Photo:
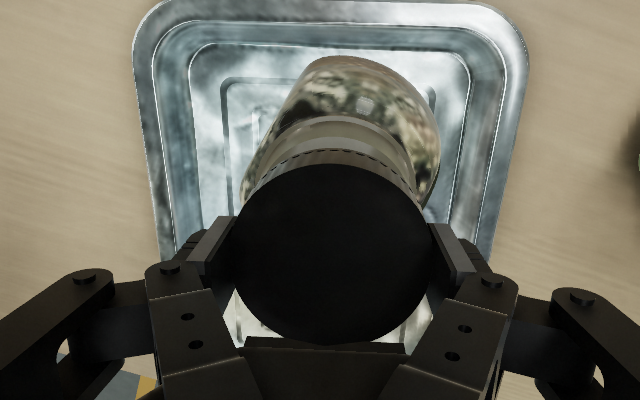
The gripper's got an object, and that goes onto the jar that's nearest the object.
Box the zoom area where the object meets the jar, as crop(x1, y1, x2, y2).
crop(220, 70, 550, 400)
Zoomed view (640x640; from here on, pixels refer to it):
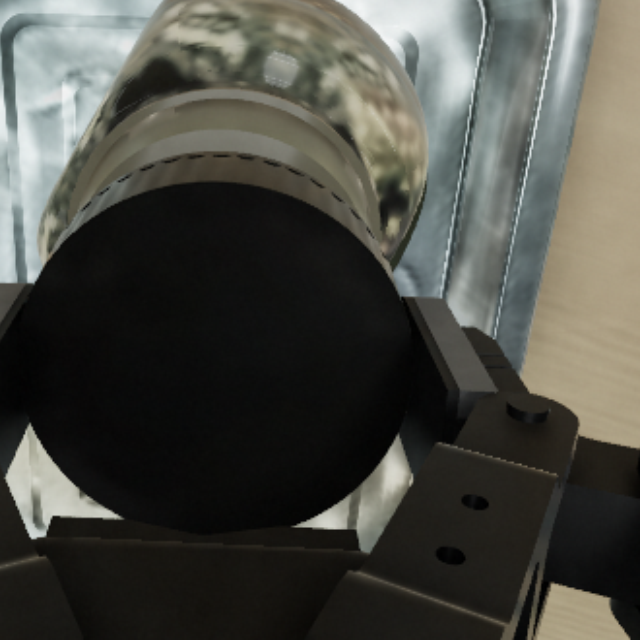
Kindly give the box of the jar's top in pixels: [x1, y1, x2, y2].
[72, 128, 369, 397]
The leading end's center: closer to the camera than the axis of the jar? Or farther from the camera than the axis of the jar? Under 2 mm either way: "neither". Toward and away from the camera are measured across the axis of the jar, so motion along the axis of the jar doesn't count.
farther
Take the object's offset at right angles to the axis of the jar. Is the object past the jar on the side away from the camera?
Yes
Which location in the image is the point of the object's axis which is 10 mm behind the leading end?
[215, 349]
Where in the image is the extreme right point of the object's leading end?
[395, 337]
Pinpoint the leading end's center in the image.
[217, 325]
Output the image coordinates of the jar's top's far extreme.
[211, 397]
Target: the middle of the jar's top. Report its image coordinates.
[220, 272]
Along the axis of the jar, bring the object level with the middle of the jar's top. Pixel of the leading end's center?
[218, 299]
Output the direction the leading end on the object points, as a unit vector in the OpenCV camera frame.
[0.05, -0.33, 0.94]
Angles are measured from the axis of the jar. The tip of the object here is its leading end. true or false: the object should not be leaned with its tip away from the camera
true
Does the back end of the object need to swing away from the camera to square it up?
Yes
